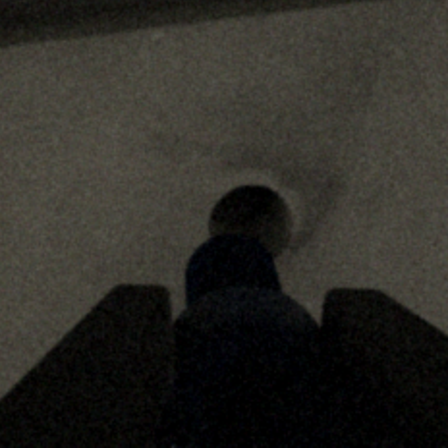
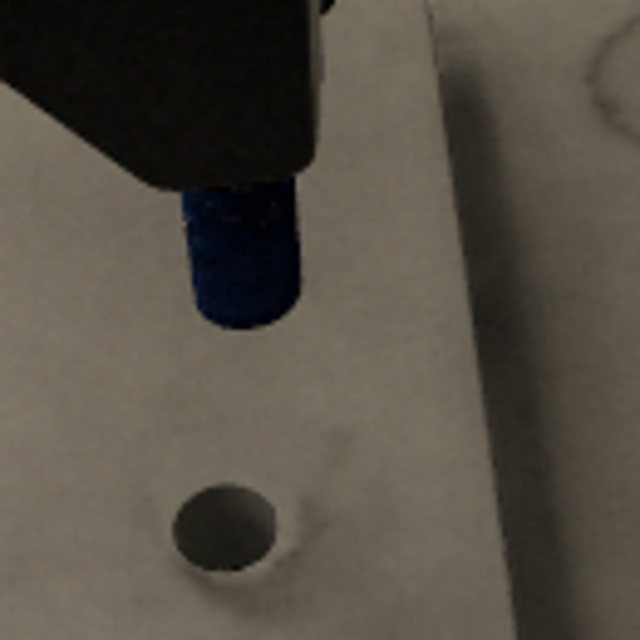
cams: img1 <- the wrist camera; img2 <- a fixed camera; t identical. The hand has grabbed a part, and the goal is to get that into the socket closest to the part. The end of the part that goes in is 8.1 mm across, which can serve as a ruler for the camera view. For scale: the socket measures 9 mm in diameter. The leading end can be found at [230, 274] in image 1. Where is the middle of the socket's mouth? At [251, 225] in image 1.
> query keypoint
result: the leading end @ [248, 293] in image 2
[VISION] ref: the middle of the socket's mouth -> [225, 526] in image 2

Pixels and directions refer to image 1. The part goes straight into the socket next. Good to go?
No. Tilt the part's rear end 3° right, pivoting on its leading end. Move the part 3.5 mm right and 5.3 mm away from the camera. Then slide it straight in.
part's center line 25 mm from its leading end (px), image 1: [247, 388]
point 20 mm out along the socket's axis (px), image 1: [277, 291]
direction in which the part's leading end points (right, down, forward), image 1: [-0.03, -0.21, 0.98]
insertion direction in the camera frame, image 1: [-0.09, -0.22, 0.97]
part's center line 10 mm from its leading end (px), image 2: [238, 197]
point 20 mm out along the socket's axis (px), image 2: [200, 389]
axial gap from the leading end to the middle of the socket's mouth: 25.6 mm
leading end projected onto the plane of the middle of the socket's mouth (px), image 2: [273, 480]
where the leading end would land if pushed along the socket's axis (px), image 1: [204, 192]
